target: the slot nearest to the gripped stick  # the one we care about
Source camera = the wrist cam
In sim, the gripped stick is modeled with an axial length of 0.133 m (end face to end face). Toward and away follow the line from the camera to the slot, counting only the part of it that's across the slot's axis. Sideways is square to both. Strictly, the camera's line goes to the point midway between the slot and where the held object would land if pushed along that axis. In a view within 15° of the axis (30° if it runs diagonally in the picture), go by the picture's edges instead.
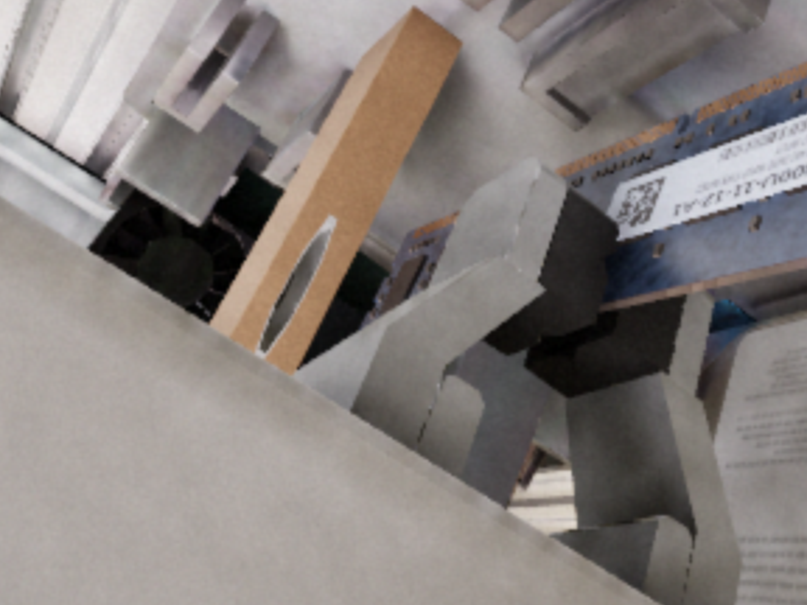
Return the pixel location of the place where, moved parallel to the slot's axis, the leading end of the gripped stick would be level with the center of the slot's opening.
(346, 313)
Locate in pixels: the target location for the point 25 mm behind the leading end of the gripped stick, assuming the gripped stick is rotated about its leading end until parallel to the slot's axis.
(441, 266)
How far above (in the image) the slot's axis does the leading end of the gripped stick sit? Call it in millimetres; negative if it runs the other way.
-10
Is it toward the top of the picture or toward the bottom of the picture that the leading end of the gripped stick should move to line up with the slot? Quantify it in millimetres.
10 mm up
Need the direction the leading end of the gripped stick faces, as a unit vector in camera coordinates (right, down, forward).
[-0.50, 0.19, 0.85]
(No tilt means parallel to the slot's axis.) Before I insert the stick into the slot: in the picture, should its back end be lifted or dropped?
Lifted
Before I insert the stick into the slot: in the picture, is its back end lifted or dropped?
Dropped
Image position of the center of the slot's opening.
(297, 285)
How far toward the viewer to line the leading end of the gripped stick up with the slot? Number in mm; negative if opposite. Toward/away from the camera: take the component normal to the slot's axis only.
7
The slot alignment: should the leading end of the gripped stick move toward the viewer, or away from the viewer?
toward
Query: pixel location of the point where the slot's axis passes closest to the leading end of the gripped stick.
(325, 267)
